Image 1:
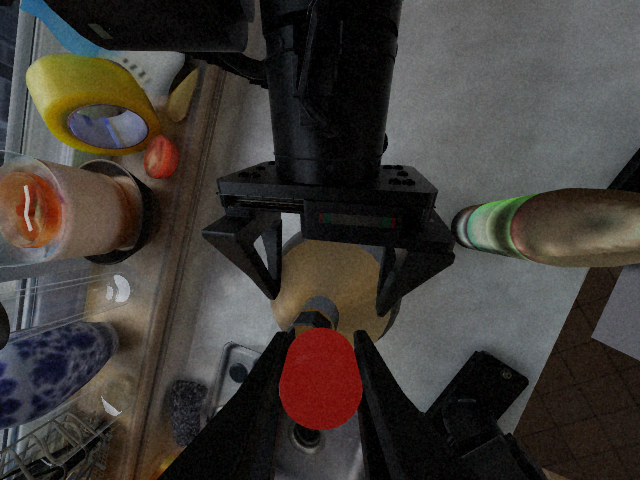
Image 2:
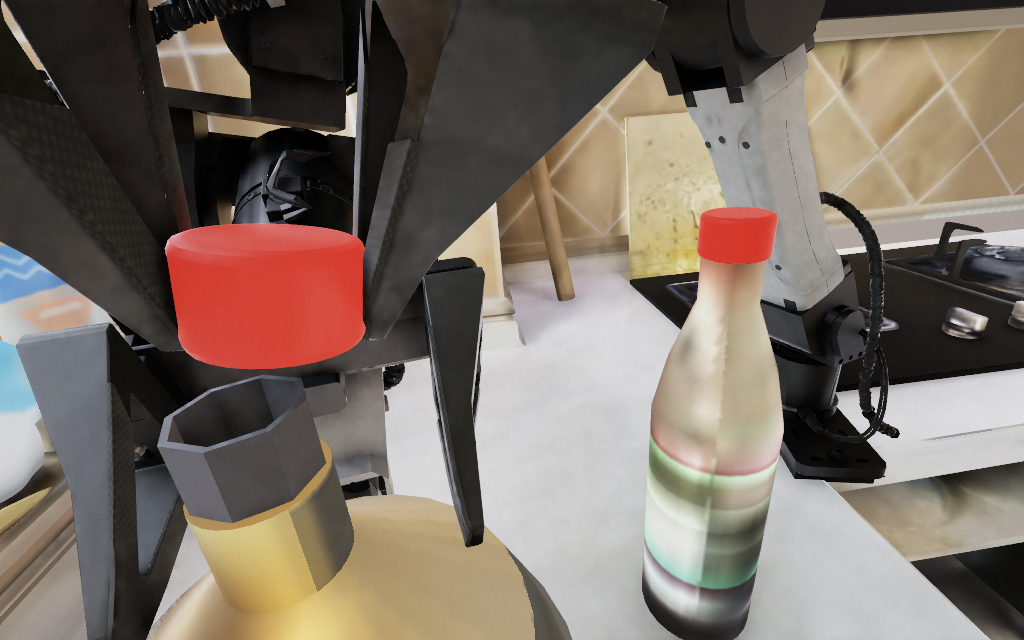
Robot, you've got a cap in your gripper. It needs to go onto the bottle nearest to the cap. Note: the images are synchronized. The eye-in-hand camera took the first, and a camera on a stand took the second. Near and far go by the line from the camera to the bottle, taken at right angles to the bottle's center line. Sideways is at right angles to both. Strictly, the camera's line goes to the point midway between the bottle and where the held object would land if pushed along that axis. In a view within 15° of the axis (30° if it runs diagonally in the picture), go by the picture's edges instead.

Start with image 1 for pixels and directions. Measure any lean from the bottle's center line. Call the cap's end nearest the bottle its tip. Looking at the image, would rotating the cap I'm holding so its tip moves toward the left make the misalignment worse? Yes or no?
Yes
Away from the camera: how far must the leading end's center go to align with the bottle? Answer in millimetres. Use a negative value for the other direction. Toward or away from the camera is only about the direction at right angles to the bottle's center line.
+5.3
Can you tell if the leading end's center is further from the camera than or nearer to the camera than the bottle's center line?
Nearer
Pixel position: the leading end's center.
x=320, y=359
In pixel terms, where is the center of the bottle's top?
x=305, y=346
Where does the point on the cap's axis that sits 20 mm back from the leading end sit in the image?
x=320, y=392
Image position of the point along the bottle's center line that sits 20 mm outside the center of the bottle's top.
x=293, y=371
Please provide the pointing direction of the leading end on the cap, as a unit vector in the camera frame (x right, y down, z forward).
[0.01, -0.06, 1.00]
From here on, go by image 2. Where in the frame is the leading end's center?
x=280, y=337
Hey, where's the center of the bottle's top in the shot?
x=236, y=408
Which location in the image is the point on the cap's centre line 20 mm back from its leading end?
x=272, y=235
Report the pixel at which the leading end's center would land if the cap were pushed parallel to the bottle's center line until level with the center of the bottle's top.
x=296, y=389
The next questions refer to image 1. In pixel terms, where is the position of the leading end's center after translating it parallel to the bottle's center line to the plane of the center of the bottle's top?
x=325, y=345
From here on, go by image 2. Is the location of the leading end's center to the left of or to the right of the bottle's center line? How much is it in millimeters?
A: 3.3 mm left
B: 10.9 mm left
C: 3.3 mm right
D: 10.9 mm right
D
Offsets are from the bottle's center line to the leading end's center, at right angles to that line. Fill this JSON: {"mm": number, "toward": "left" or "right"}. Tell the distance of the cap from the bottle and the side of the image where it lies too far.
{"mm": 10.9, "toward": "right"}
